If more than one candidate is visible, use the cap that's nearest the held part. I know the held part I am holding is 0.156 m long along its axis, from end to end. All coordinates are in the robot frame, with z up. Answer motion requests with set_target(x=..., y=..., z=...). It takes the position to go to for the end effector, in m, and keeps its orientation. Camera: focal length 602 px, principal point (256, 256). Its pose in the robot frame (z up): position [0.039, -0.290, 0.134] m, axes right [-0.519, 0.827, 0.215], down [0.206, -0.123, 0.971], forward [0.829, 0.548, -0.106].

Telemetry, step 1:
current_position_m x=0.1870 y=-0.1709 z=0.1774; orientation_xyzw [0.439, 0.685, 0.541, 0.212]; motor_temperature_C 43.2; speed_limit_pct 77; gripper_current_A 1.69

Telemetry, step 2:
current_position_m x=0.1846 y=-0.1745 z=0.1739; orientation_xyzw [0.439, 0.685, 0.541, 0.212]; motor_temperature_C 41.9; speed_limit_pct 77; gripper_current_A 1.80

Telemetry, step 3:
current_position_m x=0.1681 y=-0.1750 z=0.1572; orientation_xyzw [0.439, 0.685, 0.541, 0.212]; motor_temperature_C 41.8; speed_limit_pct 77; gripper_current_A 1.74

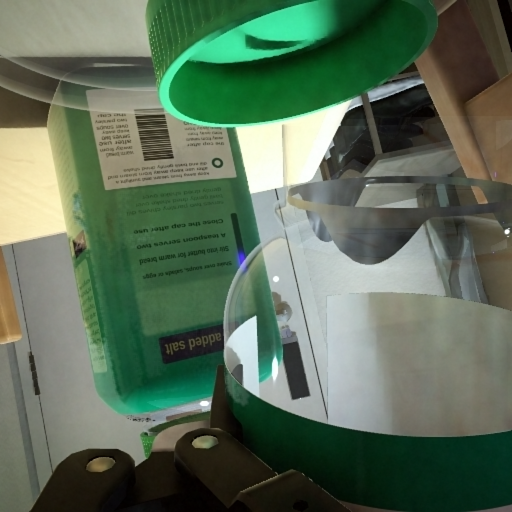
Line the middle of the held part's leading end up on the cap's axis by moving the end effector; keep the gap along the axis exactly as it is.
set_target(x=0.1785, y=-0.1911, z=0.1572)

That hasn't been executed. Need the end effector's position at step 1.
x=0.1870 y=-0.1709 z=0.1774
